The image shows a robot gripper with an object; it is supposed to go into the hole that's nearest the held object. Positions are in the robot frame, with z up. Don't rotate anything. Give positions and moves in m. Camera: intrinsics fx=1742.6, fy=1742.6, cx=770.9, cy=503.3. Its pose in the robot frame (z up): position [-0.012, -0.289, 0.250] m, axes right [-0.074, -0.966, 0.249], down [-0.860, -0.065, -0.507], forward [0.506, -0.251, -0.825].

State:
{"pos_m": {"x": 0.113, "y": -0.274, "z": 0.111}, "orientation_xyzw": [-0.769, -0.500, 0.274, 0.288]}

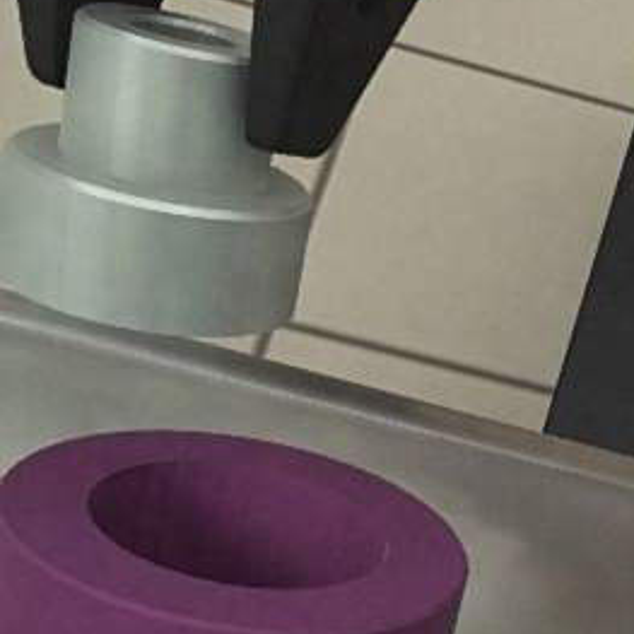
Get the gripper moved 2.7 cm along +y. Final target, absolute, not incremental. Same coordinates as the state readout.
{"x": 0.113, "y": -0.247, "z": 0.111}
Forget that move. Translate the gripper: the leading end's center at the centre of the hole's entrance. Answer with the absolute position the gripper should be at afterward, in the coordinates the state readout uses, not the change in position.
{"x": 0.099, "y": -0.284, "z": 0.089}
